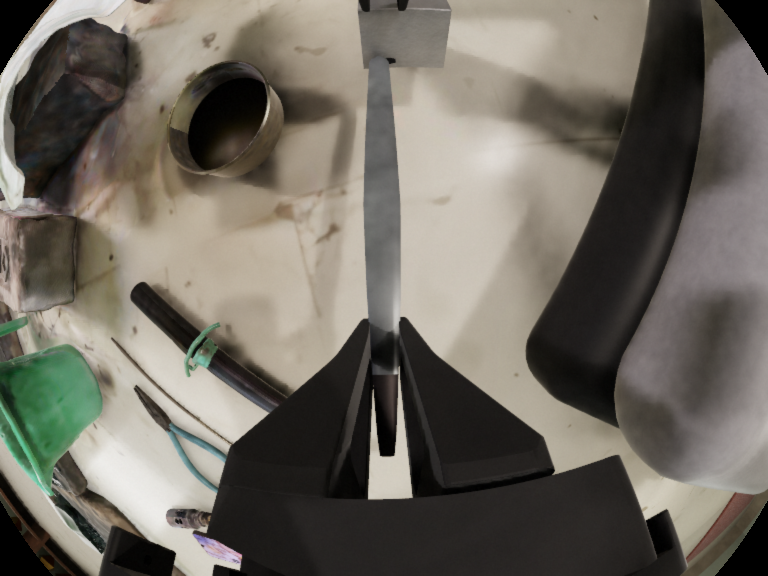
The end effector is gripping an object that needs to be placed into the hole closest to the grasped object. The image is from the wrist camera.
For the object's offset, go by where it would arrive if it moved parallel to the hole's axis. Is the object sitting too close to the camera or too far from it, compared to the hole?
Too close
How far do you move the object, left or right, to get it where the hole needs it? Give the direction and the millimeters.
3.6 mm right
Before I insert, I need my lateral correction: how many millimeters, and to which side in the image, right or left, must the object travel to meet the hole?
3.6 mm, right
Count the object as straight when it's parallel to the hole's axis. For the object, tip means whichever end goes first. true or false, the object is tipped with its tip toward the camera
true
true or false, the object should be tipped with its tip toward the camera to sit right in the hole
false
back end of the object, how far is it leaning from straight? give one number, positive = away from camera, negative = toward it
+2°
